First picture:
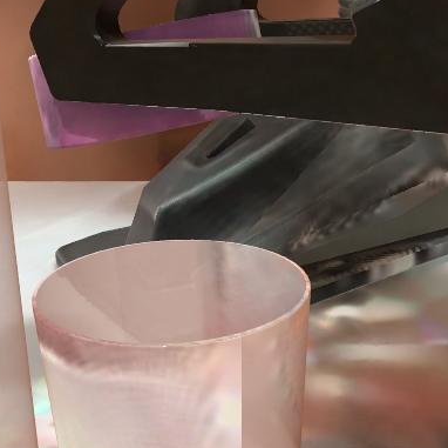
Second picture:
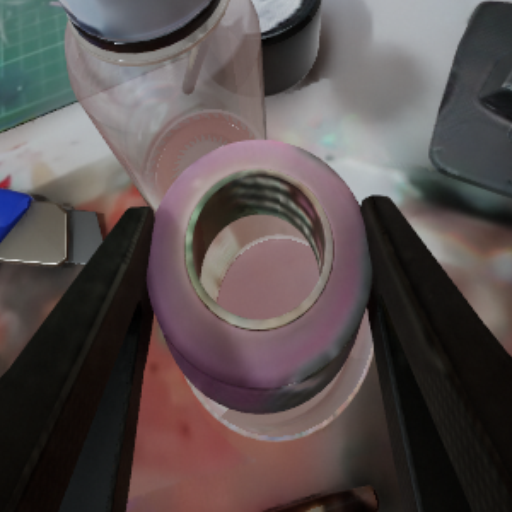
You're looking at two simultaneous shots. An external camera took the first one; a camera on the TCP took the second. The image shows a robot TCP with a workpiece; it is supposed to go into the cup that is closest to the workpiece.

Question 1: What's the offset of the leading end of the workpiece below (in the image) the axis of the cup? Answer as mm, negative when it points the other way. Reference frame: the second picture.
0.5
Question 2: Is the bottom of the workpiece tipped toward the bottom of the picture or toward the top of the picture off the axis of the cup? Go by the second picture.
Down
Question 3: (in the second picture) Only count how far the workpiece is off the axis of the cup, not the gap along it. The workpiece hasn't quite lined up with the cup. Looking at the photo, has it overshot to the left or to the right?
It has overshot to the left.
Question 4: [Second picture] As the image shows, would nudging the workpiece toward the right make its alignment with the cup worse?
No
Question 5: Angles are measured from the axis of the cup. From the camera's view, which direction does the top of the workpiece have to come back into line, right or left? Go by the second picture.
Left
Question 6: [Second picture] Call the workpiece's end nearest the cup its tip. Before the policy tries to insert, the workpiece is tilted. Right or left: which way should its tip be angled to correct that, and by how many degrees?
Right, 3 degrees
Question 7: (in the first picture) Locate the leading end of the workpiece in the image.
[159, 125]
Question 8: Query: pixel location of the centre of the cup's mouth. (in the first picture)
[170, 285]
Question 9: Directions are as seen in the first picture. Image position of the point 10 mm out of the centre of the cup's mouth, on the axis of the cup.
[167, 238]
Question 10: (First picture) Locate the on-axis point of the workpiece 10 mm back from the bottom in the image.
[149, 72]
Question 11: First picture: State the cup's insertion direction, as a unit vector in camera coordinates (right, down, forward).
[0.07, 0.94, 0.32]
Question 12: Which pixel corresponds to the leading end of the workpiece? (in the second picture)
[260, 275]
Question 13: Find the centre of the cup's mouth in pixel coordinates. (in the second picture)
[272, 292]
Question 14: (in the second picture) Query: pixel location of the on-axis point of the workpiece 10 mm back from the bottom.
[259, 255]
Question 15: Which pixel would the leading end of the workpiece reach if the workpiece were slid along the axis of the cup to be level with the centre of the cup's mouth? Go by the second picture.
[268, 295]
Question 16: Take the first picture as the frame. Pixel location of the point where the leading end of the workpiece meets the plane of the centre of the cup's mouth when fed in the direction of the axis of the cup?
[169, 288]
